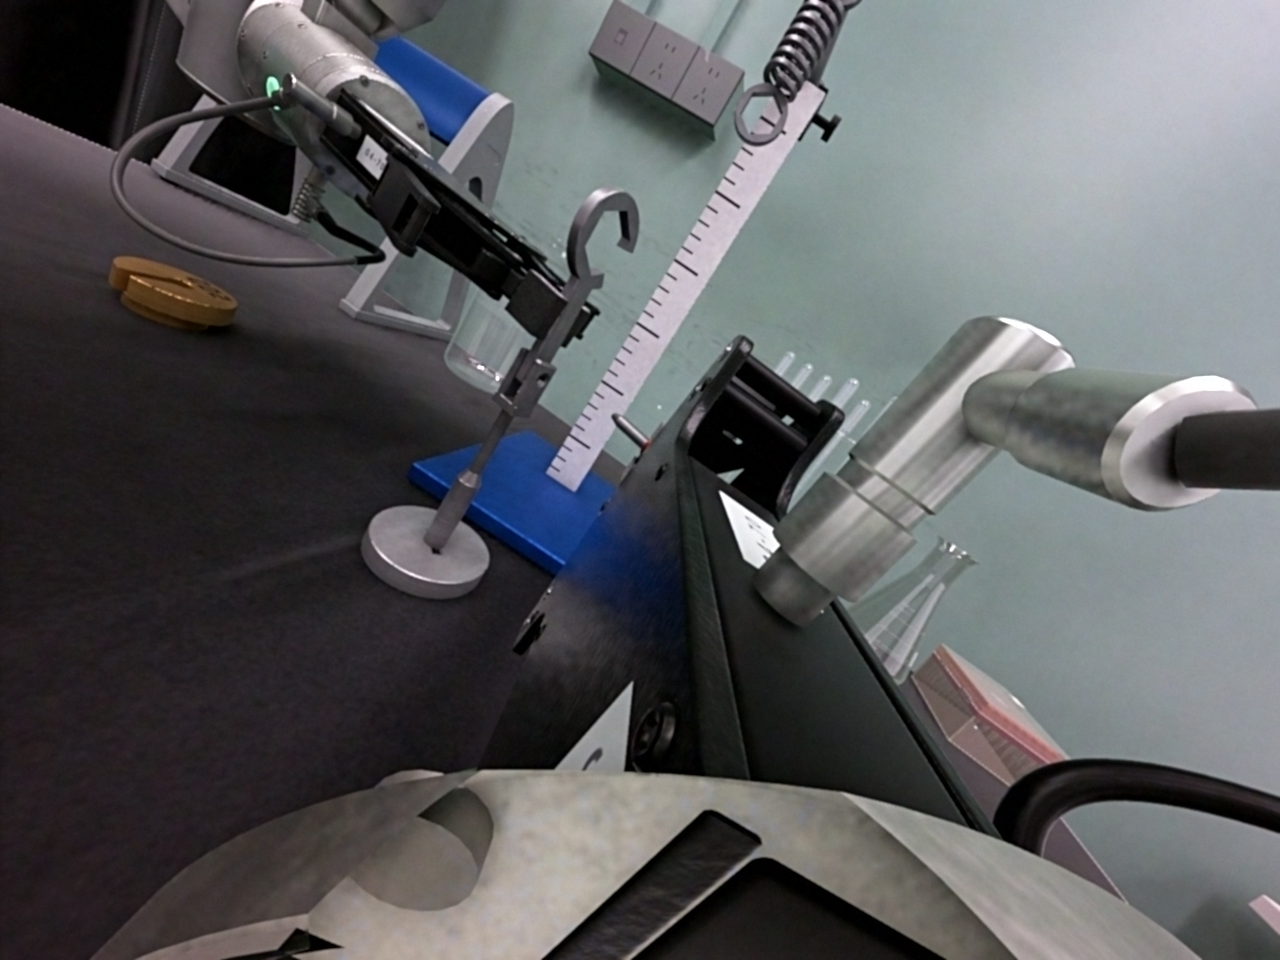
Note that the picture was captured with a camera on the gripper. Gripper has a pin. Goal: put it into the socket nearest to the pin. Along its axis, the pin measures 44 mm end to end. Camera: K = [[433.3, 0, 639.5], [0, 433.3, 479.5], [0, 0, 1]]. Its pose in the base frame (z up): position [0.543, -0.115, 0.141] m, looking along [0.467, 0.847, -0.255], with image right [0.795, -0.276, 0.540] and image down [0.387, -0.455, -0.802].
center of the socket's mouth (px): (542, 380)
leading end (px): (613, 415)
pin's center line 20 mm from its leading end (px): (646, 445)
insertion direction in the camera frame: [-0.73, -0.62, 0.29]
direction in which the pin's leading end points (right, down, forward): [-0.65, -0.63, 0.42]
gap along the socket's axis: 35 mm
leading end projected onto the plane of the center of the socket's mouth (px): (554, 367)

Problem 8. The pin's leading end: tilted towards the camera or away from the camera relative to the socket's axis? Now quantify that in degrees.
away, 8 degrees

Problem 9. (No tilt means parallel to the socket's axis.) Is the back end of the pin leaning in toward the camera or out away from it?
toward

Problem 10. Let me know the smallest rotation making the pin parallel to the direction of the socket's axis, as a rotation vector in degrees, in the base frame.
[-1, -1, 9]

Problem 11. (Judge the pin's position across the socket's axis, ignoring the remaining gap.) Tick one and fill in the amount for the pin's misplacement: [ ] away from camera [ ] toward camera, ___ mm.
Away from camera, 2 mm

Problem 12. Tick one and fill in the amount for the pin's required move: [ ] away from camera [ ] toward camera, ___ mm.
Toward camera, 2 mm

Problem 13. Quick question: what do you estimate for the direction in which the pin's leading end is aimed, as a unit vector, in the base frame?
[-0.56, 0.82, 0.05]
